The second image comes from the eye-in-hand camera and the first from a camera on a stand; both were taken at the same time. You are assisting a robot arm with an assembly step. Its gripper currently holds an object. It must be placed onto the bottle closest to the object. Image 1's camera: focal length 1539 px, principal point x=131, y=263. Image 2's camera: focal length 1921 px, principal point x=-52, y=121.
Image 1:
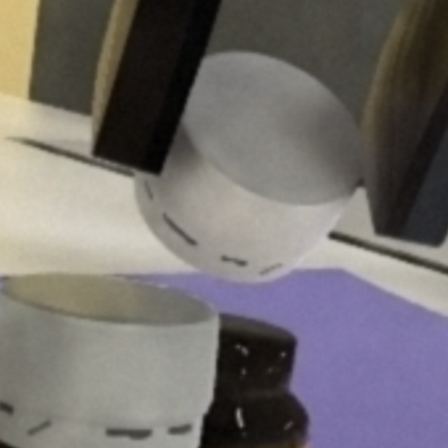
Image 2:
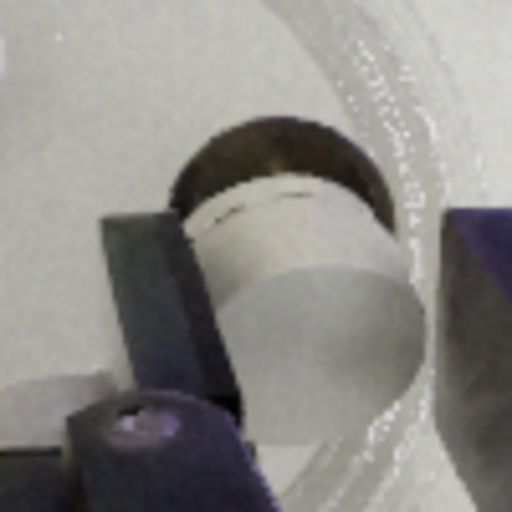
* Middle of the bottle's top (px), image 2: x=283, y=227
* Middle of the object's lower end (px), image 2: x=271, y=264
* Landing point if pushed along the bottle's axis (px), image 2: x=267, y=265
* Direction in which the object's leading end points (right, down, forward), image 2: [-0.11, -0.56, 0.82]
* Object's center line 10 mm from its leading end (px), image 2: x=299, y=334
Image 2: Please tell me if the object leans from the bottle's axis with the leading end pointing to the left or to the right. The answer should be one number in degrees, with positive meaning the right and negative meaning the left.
-12
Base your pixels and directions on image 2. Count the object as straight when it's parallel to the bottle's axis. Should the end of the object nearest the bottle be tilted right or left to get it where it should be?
right
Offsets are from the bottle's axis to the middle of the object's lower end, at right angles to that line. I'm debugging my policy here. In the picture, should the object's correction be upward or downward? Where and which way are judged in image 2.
Upward
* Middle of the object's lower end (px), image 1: x=222, y=207
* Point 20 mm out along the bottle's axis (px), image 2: x=291, y=221
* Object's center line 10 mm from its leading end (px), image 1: x=259, y=146
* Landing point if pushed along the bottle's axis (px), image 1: x=205, y=335
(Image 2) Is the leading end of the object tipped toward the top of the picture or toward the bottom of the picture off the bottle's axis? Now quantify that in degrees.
Up, 38 deg
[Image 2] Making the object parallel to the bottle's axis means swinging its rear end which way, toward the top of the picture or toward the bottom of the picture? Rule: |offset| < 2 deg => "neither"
Up
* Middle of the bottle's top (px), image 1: x=216, y=329
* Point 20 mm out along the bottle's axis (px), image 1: x=240, y=153
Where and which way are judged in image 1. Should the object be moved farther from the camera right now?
Yes
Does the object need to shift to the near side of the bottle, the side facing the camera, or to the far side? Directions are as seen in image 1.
far
